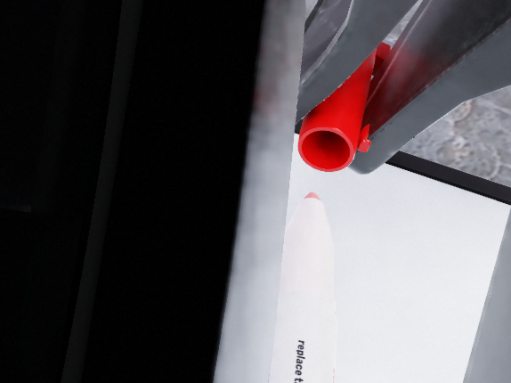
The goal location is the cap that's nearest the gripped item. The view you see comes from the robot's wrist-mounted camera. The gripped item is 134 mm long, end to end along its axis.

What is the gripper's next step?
Swing the gripped item's tail end 3.9° to the left and 12.2° away from the viewer, pivoting on its leading end. Move the gripped item 1.7 mm away from the viewer. Then push it straight in.
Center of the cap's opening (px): (325, 149)
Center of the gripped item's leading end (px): (312, 195)
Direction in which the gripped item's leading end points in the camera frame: [0.07, -0.37, 0.93]
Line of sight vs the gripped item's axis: 30.7°
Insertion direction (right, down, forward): [0.18, -0.54, 0.83]
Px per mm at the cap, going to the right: 5.6
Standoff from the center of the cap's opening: 14.2 mm
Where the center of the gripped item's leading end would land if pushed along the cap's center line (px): (325, 142)
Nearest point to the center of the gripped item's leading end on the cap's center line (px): (313, 203)
